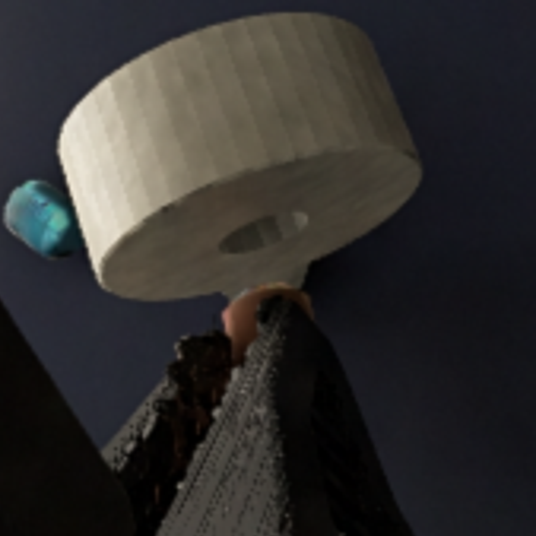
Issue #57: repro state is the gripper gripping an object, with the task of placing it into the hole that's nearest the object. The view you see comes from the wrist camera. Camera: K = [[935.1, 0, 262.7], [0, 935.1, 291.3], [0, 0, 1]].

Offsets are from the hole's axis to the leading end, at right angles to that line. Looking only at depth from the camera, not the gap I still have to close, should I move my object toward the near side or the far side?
Toward the near side.

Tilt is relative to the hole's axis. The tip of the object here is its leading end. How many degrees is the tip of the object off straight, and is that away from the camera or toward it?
9°, away from the camera

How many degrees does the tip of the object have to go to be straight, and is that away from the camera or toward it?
9°, toward the camera

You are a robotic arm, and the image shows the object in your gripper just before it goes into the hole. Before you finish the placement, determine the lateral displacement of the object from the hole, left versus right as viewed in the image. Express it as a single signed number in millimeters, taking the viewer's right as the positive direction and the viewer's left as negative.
-3.8 mm

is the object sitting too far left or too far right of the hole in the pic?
too far left

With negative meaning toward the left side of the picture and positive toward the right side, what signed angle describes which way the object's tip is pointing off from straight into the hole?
+6°

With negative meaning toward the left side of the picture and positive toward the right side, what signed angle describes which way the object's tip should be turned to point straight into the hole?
-6°
